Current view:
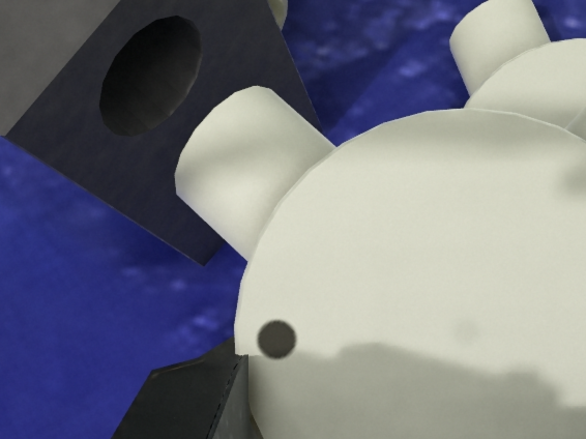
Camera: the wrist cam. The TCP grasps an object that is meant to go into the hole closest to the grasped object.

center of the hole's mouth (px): (153, 79)
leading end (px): (224, 144)
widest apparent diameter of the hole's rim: 137 px
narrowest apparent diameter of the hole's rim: 81 px
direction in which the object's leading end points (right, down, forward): [-0.73, -0.68, 0.08]
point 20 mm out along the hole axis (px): (228, 145)
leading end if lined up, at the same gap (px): (240, 155)
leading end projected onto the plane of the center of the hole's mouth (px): (133, 64)
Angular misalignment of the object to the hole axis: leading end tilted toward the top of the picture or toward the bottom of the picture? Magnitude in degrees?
1 deg up
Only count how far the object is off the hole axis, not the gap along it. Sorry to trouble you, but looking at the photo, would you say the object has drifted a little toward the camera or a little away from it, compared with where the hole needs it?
toward
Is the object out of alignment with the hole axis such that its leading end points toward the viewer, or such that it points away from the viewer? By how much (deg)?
2 deg toward
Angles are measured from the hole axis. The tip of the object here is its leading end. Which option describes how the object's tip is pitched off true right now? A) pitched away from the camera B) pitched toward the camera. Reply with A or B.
B
